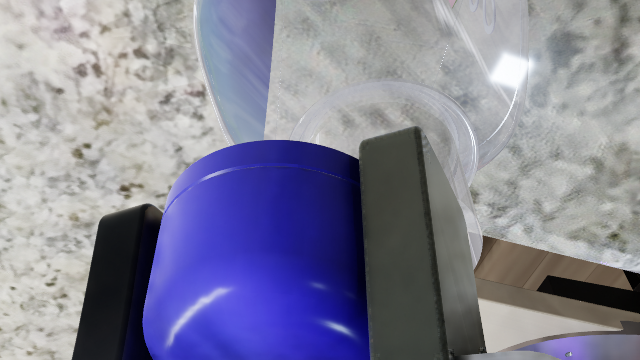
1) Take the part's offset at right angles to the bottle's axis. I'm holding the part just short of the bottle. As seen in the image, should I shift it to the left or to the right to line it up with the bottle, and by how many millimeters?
To the right, 14.5 mm
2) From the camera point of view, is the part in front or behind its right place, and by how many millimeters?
In front, 10.7 mm
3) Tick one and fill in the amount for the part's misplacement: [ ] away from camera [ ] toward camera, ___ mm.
Toward camera, 10.7 mm
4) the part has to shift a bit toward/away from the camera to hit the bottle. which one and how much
away, 10.7 mm
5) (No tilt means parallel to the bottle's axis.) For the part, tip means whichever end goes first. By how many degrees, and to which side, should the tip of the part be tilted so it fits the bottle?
3° to the left
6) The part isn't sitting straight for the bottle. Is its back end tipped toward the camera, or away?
Away
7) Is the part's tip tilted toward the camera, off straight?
Yes.
